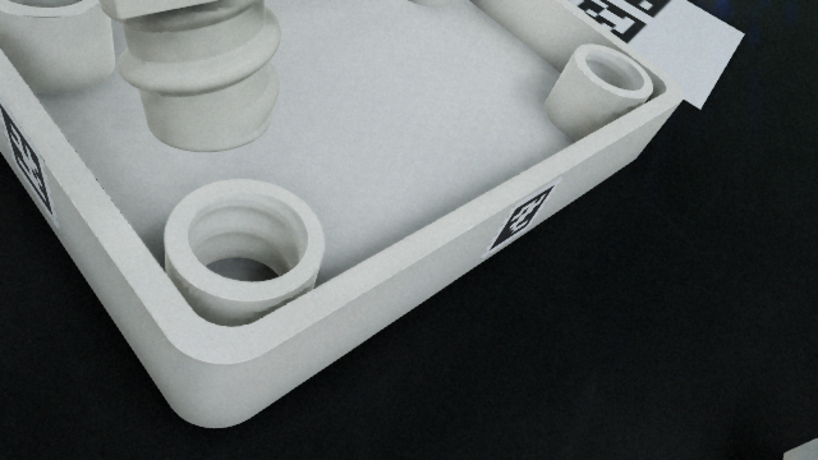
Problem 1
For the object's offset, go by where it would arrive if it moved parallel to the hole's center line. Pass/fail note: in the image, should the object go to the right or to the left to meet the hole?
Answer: To the right
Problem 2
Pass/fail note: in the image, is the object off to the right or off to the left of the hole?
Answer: Off to the left
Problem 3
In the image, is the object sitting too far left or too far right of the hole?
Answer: Left
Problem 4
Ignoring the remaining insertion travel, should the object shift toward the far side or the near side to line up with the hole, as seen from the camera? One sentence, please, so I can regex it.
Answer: It should shift toward the far side.
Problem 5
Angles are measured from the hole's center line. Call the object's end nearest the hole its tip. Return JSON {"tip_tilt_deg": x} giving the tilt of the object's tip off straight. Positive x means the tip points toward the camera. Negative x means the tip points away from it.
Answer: {"tip_tilt_deg": 9}
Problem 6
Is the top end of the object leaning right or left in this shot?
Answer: Left.
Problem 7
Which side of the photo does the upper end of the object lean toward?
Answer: The left.
